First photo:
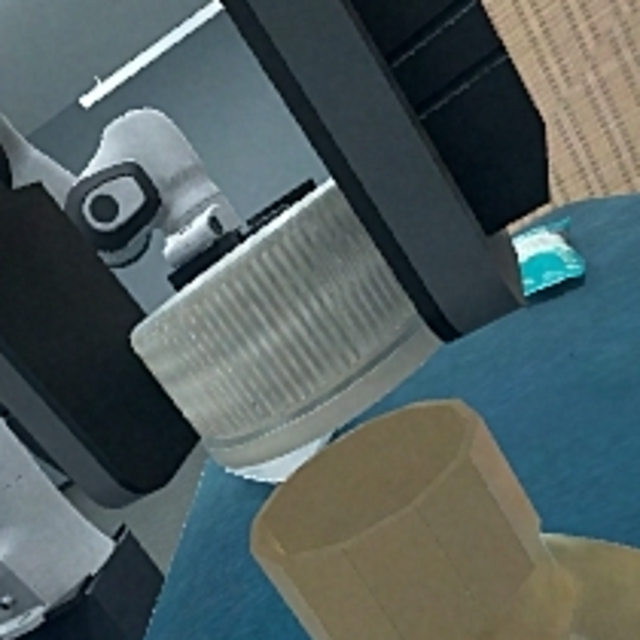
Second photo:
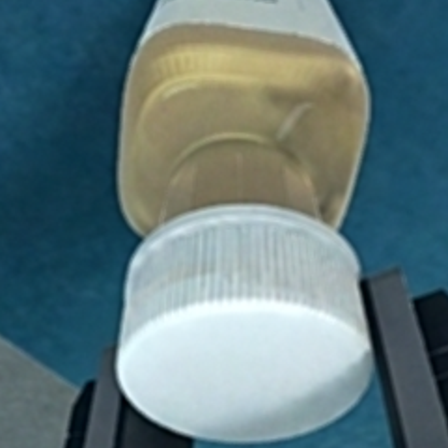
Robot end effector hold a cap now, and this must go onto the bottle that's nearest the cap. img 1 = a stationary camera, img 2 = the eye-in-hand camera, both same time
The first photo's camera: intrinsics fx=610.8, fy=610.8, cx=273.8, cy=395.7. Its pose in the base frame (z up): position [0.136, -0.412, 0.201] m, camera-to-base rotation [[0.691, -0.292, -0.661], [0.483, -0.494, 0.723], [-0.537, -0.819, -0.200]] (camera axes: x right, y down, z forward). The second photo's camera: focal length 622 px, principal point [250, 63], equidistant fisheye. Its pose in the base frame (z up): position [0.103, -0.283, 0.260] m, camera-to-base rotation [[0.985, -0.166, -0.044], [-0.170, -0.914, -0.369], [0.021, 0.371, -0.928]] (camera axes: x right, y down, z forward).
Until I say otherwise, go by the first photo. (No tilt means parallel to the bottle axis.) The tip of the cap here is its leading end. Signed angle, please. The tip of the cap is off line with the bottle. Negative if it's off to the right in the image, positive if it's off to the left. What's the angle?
-3°
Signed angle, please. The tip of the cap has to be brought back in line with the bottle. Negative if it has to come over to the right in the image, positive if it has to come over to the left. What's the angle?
3°
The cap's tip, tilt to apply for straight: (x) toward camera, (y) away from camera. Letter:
x
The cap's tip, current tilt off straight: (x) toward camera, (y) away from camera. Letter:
y
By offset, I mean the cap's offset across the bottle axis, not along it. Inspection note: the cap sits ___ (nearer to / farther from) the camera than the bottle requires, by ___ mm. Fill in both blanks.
Farther from, 3.8 mm
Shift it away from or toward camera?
Toward
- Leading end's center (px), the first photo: [335, 368]
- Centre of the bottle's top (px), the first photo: [357, 473]
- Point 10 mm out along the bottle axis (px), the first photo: [314, 407]
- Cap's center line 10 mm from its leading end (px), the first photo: [289, 303]
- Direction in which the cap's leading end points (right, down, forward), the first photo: [0.58, 0.77, 0.25]
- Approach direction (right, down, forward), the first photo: [0.54, 0.82, 0.20]
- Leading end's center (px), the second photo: [244, 292]
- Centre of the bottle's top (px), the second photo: [241, 272]
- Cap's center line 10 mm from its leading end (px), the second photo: [244, 340]
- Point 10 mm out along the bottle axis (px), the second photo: [241, 310]
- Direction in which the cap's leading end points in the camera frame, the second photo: [-0.02, -0.44, 0.90]
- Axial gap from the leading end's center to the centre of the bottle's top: 11.9 mm
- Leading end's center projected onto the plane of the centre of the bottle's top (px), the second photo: [243, 247]
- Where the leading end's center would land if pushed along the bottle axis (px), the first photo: [383, 444]
